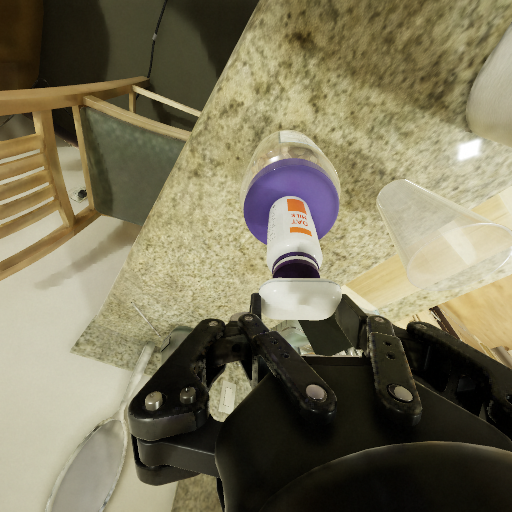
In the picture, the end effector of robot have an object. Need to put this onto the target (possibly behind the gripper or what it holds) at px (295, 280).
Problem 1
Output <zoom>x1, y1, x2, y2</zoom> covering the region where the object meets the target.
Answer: <zoom>250, 230, 360, 340</zoom>
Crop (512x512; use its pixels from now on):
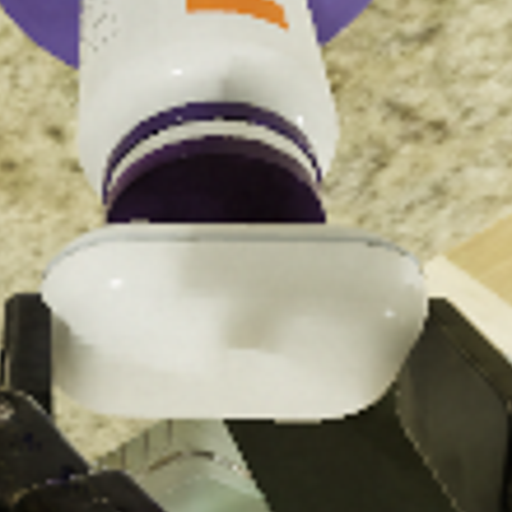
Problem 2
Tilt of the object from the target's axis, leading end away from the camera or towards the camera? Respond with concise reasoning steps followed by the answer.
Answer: If it were straight, the object would be seen about 50° from end-on
It's seen about 58° from end-on
Its tail end leans 58 - 50 = 8° away from the camera, so its leading end points towards the camera
So: towards
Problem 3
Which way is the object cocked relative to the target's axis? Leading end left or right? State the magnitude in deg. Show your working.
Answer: Leading end at [219, 277]
10 mm back along its center line: [225, 330]
If it were straight, that would be at [224, 325]
The difference has a component of 0.1 px right
At about 6.31 px/mm, that's 0.1 / 6.31 = 0.0 mm
Its tail end leans asin(0.0 / 10) = 0° that way
So: 0 deg
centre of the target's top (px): [213, 235]
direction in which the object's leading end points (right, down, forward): [0.03, -0.76, 0.65]
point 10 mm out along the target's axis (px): [218, 279]
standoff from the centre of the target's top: 9.6 mm
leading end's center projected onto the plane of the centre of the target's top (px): [214, 235]
